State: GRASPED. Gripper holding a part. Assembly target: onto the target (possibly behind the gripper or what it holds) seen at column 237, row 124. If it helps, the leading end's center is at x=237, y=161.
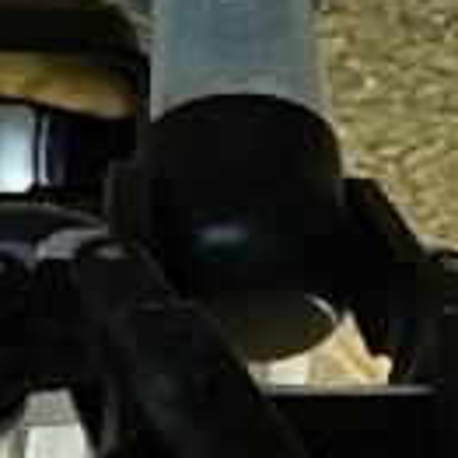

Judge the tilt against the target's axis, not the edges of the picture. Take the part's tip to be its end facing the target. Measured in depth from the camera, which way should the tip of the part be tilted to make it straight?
Toward the camera

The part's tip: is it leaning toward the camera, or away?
away

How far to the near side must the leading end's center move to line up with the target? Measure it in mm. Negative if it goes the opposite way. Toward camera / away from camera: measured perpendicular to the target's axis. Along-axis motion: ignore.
0

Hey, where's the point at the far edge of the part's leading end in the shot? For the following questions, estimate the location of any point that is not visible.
x=238, y=216

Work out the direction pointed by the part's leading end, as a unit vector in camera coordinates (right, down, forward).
[0.08, -0.84, 0.54]

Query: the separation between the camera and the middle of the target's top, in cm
18.7 cm

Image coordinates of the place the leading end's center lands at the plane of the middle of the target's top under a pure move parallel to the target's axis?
x=236, y=123

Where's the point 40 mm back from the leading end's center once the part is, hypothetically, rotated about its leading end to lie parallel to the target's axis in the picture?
x=238, y=330
